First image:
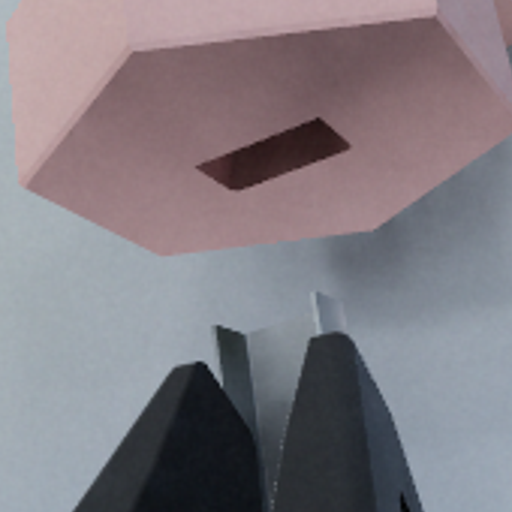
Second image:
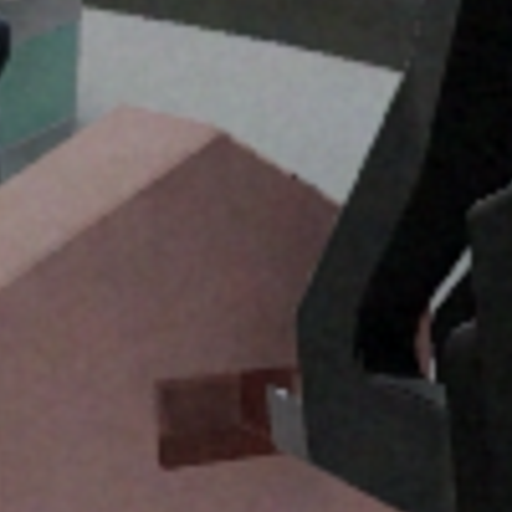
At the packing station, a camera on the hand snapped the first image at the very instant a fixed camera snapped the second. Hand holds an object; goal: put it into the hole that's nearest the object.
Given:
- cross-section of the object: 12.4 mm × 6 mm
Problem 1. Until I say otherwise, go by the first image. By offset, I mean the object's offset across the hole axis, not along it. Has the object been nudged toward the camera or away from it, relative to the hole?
Toward it
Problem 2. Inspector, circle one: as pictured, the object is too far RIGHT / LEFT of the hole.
Left
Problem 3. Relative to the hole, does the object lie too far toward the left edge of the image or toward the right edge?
It lies too far toward the left edge.
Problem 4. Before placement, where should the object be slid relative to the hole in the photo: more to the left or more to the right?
It should be slid more to the right.
